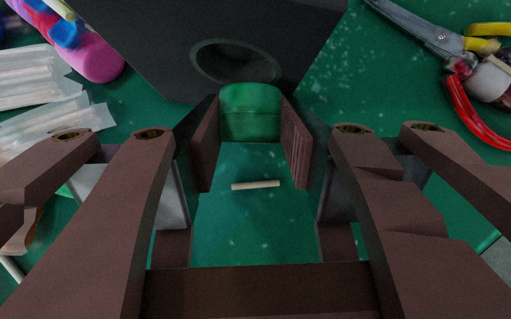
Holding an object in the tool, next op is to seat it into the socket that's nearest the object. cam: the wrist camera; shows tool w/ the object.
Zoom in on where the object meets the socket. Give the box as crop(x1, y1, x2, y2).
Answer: crop(160, 10, 330, 180)
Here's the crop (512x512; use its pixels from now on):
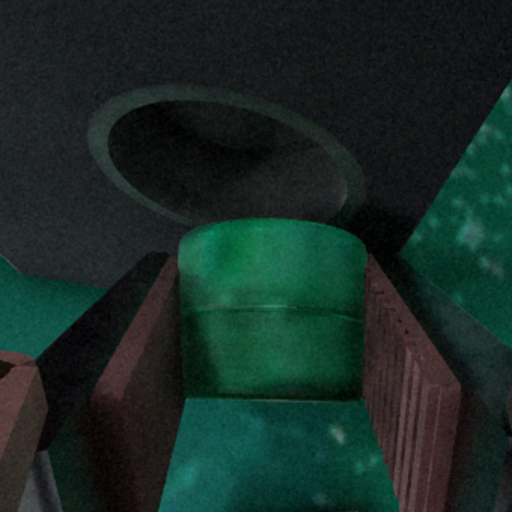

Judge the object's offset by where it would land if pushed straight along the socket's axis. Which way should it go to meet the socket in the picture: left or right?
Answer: Left

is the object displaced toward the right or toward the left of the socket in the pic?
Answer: toward the right

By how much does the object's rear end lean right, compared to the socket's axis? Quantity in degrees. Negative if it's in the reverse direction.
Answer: 8

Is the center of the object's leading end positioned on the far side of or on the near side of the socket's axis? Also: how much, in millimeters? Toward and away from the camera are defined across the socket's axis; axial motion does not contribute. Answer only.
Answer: 6.4 mm to the far side

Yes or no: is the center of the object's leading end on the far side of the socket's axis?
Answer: Yes

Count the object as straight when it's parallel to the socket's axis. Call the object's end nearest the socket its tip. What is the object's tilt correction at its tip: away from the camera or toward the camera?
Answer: The tip needs 8° away from the camera.

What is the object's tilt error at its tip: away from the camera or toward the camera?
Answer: The tip is off by 8° toward the camera.

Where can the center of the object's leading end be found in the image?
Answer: (273, 244)

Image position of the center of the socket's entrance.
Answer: (229, 179)

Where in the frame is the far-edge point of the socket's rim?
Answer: (225, 229)

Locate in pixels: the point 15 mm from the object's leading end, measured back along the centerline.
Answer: (271, 333)

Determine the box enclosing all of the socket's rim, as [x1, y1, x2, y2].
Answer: [107, 100, 347, 233]

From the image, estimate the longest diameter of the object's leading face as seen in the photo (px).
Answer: 187

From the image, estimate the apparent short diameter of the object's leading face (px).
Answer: 50

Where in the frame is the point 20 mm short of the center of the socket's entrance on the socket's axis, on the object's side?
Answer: (209, 301)

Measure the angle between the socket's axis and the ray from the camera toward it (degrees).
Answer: 62

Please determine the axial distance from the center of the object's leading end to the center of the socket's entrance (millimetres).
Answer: 6.3

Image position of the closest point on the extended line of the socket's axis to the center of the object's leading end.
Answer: (223, 217)

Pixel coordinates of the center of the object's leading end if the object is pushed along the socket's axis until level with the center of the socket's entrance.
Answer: (278, 209)

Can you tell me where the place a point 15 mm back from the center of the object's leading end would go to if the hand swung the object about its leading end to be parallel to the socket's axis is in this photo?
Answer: (259, 330)
